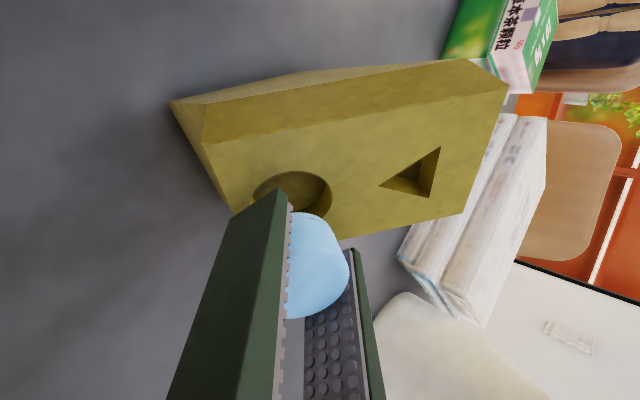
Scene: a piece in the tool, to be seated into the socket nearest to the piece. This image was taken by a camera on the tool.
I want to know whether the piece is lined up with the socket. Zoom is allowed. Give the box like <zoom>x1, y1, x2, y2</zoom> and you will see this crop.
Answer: <zoom>190, 130, 400, 340</zoom>
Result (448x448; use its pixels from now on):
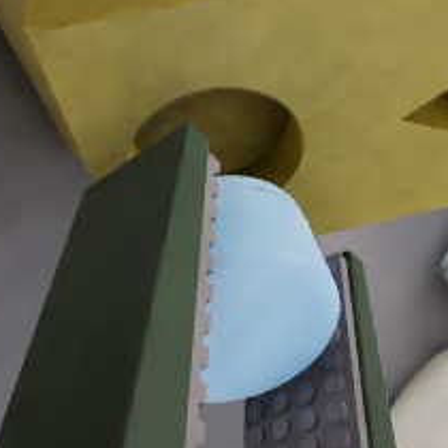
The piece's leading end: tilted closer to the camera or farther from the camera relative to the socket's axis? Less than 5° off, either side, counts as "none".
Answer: Farther
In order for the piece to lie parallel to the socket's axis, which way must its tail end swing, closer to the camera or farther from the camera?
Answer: Farther
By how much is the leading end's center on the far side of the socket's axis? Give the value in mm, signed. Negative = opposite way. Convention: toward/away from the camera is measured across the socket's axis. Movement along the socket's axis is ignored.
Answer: 5.4
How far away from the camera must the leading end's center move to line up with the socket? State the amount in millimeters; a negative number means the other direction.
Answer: -5.4
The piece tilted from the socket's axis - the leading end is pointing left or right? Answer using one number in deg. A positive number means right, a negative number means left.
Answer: -5.2
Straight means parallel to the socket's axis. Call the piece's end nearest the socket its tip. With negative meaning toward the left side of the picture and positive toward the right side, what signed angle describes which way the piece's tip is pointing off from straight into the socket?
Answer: -5.2°
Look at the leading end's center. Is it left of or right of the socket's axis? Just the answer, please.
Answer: Left
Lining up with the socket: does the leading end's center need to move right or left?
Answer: Right
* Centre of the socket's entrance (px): (218, 157)
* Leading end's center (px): (217, 251)
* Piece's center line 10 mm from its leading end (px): (230, 293)
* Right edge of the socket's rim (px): (304, 142)
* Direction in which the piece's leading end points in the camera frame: [-0.27, -0.52, 0.81]
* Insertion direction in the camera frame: [-0.20, -0.68, 0.71]
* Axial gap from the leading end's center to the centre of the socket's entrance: 16.9 mm
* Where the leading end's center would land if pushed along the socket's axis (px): (206, 180)
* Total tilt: 11.8°
